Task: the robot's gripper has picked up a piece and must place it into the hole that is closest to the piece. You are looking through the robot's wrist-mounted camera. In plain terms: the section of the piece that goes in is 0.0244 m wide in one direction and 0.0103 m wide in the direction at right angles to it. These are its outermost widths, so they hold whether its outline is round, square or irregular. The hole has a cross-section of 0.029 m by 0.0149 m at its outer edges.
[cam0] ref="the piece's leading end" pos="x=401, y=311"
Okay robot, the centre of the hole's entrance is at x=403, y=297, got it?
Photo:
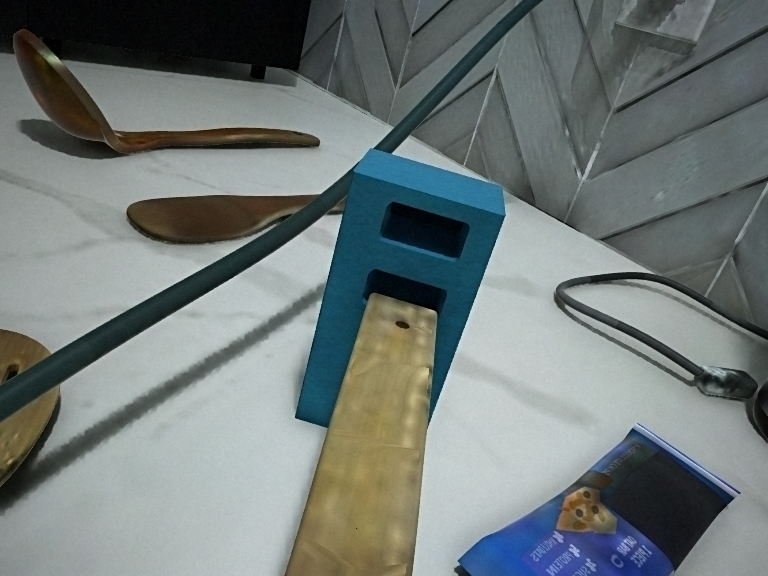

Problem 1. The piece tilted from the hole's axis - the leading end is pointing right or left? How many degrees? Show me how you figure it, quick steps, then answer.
Leading end at x=401, y=311
50 mm back along its center line: x=383, y=390
If it were straight, that would be at x=379, y=394
The difference has a component of 2.9 px right
At about 3.64 px/mm, that's 2.9 / 3.64 = 0.8 mm
Its back end leans asin(0.8 / 50) = 1° that way, so its leading end points left
Answer: Left, 1°

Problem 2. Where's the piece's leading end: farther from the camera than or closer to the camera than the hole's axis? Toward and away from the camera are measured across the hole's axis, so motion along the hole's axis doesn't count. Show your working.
Leading end at x=401, y=311, hole at x=403, y=297
Gap along the axis ≈ 7.3 mm
Pushed straight in, it lands at x=403, y=302
Its miss has a component of 5.4 px farther from the camera
Scale that way ≈ 2.49 px/mm
Offset = 5.4 / 2.49 = 2.2 mm
Answer: Farther

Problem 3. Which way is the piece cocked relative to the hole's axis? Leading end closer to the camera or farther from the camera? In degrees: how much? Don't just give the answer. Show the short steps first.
If it were straight, the piece would be seen about 28° from end-on
It's seen about 26° from end-on
Its back end leans 28 - 26 = 2° closer to the camera, so its leading end points farther from the camera
Answer: Farther, 2°

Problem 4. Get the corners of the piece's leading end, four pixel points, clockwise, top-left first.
x=371, y=290, x=437, y=309, x=429, y=333, x=364, y=313

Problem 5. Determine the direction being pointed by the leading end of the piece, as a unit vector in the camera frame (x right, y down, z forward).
[0.12, -0.40, 0.91]
